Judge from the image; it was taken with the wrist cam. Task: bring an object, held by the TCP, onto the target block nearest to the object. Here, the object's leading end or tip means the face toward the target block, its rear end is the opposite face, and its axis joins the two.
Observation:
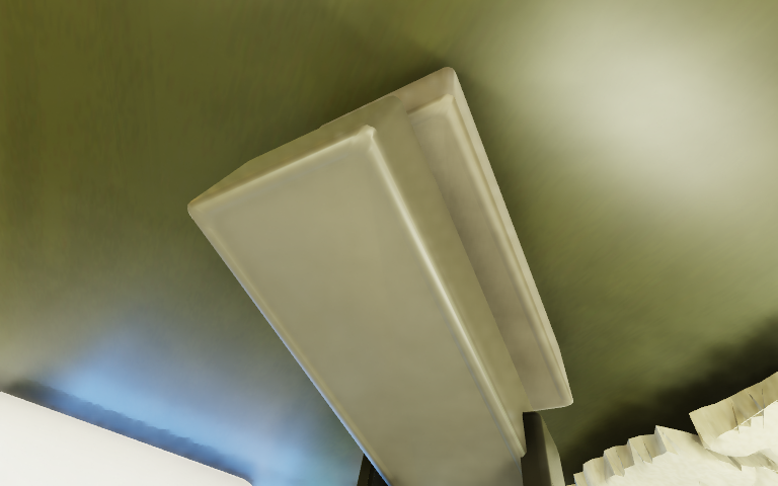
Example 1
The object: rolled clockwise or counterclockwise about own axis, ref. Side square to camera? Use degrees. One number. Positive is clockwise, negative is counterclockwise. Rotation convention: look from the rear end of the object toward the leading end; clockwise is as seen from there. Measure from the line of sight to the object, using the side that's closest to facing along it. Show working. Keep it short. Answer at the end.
Across its leading end, its midline runs from (353, 335) to (489, 304)
Square to the camera, that would run from (344, 306) to (491, 336)
So it's rolled about 31° counterclockwise
Final answer: -31

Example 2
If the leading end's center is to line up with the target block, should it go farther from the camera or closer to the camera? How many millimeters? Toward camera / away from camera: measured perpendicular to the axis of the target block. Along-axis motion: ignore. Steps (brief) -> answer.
Leading end at (416, 321), target block at (457, 307)
Gap along the axis ≈ 7.5 mm
Pushed straight on, it lands at (418, 304)
Its miss has a component of 1.7 px closer to the camera
Scale that way ≈ 2.2 px/mm
Offset = 1.7 / 2.2 = 0.8 mm
Final answer: 0.8 mm farther

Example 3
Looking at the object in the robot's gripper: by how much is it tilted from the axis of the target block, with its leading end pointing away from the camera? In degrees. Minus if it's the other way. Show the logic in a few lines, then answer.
If it were straight, the object would be seen about 48° from end-on
It's seen about 42° from end-on
Its rear end leans 48 - 42 = 6° closer to the camera, so its leading end points farther from the camera
Final answer: 6

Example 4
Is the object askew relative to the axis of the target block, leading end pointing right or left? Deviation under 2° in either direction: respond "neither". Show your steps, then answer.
Leading end at (416, 321)
20 mm back along its center line: (407, 371)
If it were straight, that would be at (411, 376)
The difference has a component of 4.3 px left
At about 3.72 px/mm, that's 4.3 / 3.72 = 1.2 mm
Its rear end leans asin(1.2 / 20) = 3° that way, so its leading end points right
Final answer: right

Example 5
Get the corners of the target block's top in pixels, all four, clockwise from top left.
(287, 165), (452, 90), (575, 407), (459, 423)

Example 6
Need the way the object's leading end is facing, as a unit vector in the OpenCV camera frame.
[0.19, -0.51, 0.84]
